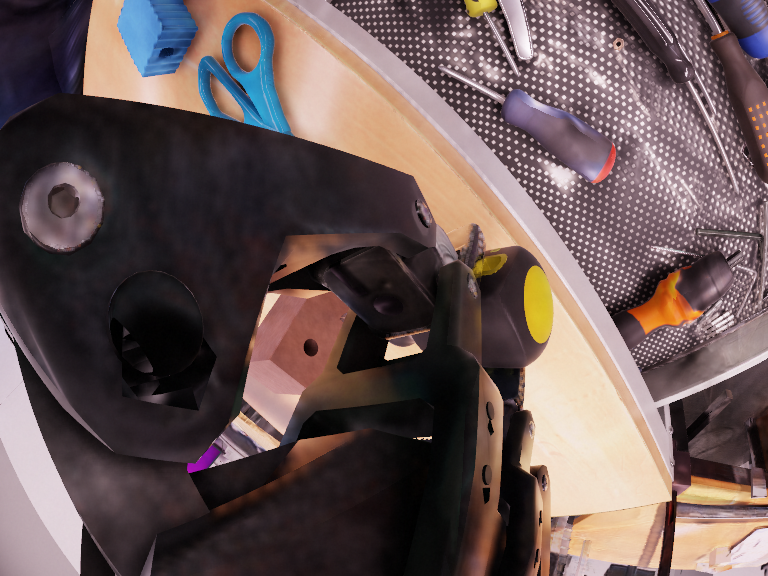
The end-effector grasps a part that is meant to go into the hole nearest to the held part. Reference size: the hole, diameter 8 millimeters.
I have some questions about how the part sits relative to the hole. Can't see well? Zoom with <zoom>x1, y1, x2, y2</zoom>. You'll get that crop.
<zoom>280, 270, 380, 370</zoom>
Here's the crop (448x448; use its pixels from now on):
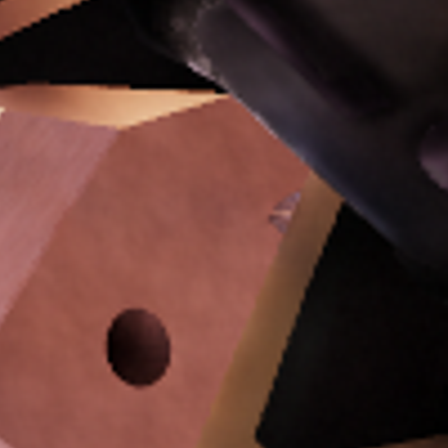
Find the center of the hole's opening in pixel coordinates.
(138, 347)
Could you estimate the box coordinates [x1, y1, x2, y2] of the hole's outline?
[105, 308, 171, 387]
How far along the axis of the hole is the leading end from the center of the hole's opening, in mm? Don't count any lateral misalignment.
3 mm
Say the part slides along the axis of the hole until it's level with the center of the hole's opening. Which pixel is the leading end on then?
(261, 222)
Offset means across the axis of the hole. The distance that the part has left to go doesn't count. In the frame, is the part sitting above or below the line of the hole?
Above
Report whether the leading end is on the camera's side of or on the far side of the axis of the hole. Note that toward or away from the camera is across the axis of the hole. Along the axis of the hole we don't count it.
Far side
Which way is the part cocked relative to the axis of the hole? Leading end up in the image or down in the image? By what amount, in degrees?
Hard to tell from this view: somewhere between 26° up and 4° down. I'd look again from closer, or from another side.
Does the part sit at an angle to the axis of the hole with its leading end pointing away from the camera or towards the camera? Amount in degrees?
Unclear from this view: somewhere between 15° towards and 14° away. I'd look again from closer, or from another side.
